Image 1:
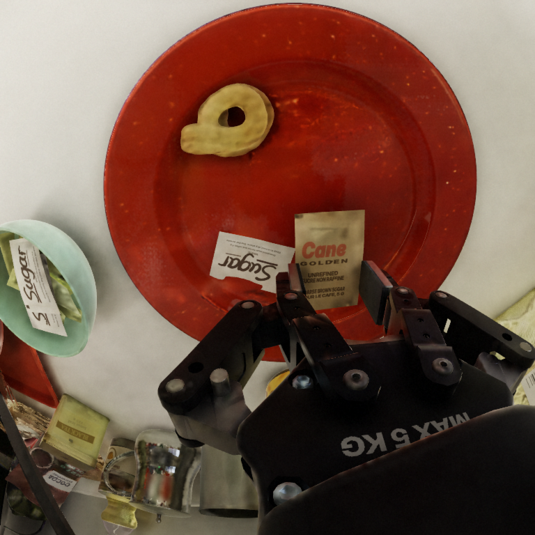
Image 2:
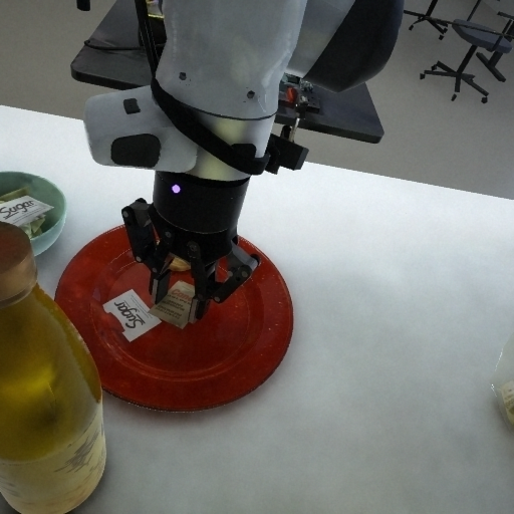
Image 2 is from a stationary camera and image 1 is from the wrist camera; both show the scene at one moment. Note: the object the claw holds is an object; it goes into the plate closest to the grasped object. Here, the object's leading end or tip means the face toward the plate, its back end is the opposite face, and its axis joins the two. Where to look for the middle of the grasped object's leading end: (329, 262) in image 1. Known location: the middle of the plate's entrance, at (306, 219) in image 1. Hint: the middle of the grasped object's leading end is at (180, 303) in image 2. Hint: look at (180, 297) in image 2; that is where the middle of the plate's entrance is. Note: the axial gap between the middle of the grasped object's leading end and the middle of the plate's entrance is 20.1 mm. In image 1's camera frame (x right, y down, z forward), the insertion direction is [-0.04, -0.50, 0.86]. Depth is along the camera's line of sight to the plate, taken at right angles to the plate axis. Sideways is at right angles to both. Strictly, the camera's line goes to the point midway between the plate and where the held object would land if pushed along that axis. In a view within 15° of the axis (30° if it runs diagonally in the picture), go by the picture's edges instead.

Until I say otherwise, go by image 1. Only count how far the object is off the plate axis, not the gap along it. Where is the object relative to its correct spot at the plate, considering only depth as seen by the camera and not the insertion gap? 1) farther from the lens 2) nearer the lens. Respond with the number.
1

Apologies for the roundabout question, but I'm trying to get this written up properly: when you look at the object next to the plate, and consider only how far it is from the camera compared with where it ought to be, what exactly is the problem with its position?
It's too far from the camera

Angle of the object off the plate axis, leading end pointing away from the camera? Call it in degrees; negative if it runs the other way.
+8.0

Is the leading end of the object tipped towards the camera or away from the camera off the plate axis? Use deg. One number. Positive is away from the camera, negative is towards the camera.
+8.0
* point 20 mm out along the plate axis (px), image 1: (312, 231)
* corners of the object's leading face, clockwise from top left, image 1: (294, 210), (365, 210), (356, 307), (295, 309)
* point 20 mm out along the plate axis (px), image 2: (182, 286)
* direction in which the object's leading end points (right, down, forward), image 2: [-0.23, 0.76, 0.61]
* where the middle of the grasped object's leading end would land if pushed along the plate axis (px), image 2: (178, 314)
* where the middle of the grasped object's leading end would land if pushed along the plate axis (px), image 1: (321, 247)
